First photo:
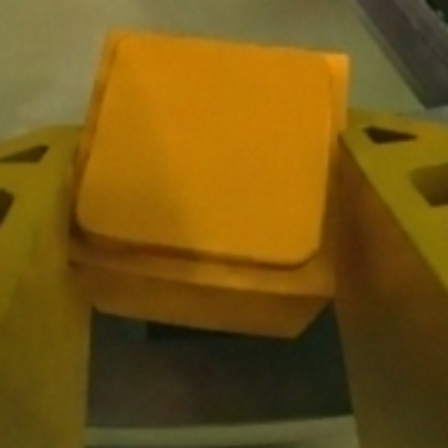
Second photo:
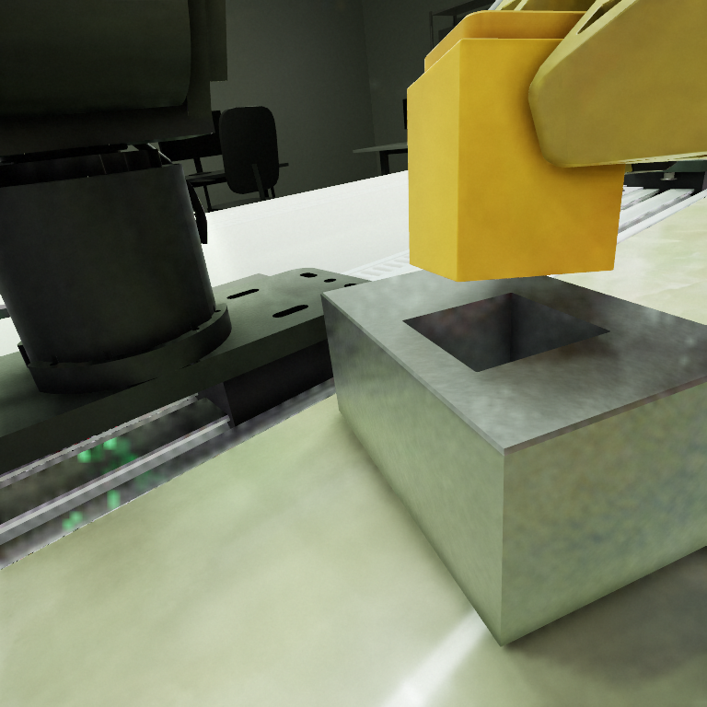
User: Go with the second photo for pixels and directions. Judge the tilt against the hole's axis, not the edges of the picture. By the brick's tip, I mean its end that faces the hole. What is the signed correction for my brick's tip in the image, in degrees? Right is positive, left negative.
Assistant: 1.8°
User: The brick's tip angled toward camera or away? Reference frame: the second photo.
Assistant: toward
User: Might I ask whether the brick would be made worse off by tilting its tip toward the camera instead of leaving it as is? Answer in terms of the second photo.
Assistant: Yes
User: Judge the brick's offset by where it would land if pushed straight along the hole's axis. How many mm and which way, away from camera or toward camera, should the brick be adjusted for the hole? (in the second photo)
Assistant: 2.2 mm toward the camera.
